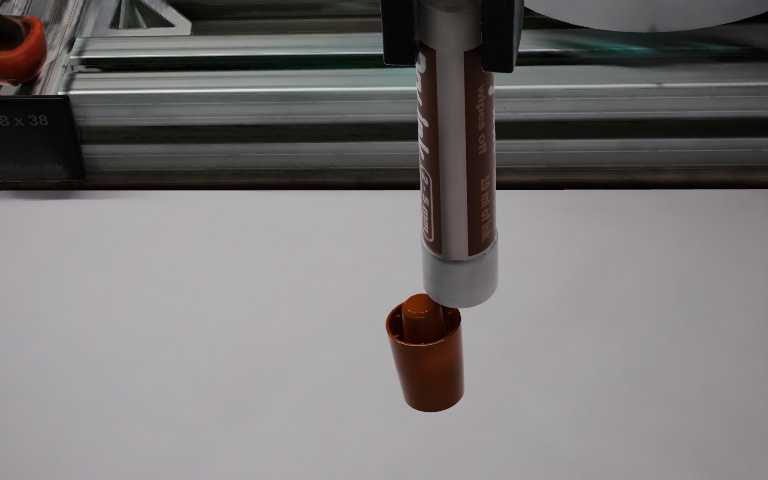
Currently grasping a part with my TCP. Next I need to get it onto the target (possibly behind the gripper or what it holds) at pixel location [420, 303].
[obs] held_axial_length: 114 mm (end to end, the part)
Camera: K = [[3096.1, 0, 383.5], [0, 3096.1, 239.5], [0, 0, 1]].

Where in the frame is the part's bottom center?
(460, 281)
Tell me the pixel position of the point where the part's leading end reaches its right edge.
(498, 277)
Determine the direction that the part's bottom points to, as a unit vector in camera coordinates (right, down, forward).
[0.03, 0.69, 0.72]
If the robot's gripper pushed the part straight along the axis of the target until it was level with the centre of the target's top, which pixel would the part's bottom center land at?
(461, 291)
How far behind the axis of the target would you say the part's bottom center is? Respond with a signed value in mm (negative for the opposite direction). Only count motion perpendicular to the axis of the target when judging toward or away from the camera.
+2.1
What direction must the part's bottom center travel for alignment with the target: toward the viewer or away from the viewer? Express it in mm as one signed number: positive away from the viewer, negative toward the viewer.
-2.1
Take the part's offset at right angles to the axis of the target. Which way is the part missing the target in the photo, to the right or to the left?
It's missing it to the right.
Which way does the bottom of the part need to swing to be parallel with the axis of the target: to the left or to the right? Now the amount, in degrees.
right, 4°
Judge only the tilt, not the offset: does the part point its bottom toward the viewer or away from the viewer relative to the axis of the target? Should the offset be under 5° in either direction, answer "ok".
away
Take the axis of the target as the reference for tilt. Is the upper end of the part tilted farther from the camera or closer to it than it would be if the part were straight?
closer
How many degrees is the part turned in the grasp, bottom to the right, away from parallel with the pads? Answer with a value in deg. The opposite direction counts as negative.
0
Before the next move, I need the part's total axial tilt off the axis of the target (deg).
9°
